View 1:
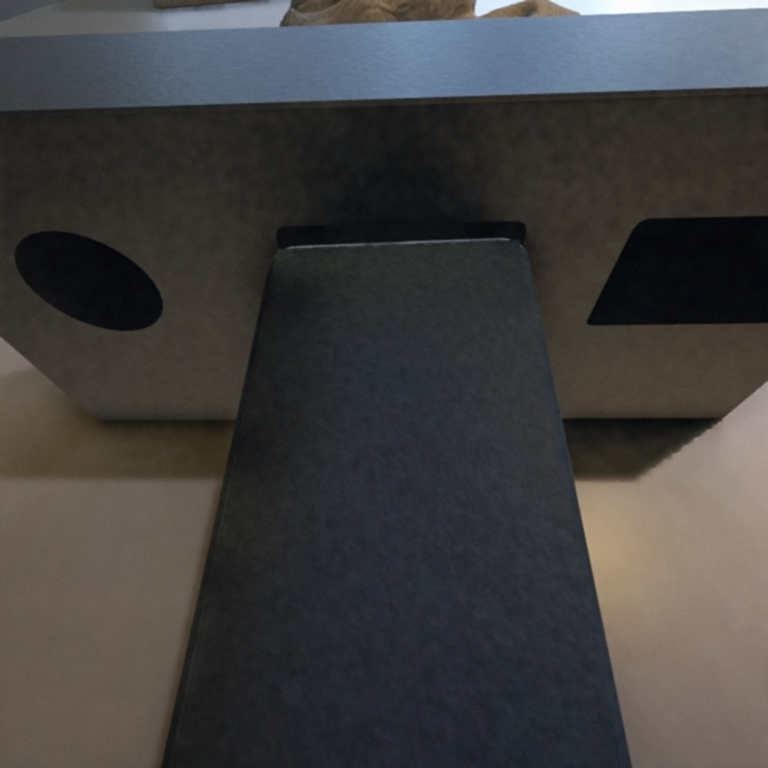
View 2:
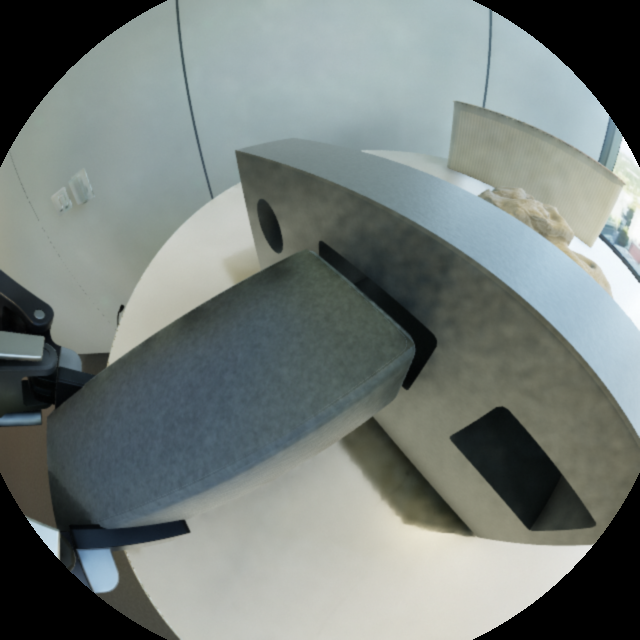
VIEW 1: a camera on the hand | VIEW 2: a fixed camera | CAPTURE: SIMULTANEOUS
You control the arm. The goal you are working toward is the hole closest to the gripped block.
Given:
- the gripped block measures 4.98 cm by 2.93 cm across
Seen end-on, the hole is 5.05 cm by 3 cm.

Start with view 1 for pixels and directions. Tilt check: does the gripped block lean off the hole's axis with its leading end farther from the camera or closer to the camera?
closer
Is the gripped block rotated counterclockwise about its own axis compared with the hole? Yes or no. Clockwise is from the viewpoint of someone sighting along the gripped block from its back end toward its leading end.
yes
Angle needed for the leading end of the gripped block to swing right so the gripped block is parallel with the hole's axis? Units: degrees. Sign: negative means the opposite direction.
-0.6
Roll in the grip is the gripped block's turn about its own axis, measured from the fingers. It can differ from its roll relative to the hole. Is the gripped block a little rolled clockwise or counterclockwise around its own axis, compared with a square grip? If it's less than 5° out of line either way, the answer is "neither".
neither
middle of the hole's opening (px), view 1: [400, 282]
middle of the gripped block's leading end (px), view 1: [400, 288]
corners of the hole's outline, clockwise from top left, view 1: [273, 226], [529, 220], [500, 326], [301, 329]
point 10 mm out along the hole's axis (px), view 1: [400, 314]
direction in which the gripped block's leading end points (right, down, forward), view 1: [0.02, -0.86, 0.50]
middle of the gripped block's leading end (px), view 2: [358, 317]
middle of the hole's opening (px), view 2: [364, 314]
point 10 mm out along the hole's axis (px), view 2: [338, 328]
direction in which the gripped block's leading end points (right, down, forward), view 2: [0.83, -0.50, 0.25]
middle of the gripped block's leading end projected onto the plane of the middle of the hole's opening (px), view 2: [364, 313]
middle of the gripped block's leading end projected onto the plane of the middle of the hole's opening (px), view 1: [400, 282]
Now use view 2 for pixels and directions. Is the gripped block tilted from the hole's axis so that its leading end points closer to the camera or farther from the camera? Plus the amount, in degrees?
4.6° closer
